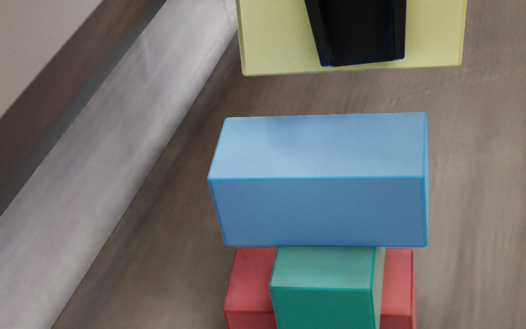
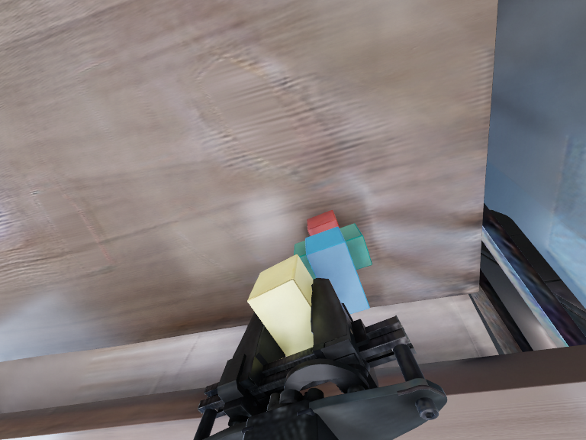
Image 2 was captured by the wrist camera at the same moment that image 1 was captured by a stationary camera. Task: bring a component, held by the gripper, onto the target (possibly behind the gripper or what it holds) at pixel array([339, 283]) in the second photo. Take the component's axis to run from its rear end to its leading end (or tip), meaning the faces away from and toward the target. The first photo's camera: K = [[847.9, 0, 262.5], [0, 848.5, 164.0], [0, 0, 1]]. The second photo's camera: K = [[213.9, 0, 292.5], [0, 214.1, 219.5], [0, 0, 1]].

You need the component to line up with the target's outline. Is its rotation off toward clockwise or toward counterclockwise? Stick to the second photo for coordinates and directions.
It's off toward counterclockwise.

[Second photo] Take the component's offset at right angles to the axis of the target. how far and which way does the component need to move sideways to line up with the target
26.7 mm right

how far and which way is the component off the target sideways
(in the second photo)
26.7 mm left

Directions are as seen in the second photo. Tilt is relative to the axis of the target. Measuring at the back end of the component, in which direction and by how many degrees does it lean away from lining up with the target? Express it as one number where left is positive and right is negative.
+2°

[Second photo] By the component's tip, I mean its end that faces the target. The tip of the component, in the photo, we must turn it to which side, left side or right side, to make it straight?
left

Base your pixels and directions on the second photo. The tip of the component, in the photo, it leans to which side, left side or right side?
right

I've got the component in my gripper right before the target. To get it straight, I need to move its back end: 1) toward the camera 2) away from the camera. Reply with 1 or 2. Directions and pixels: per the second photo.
2
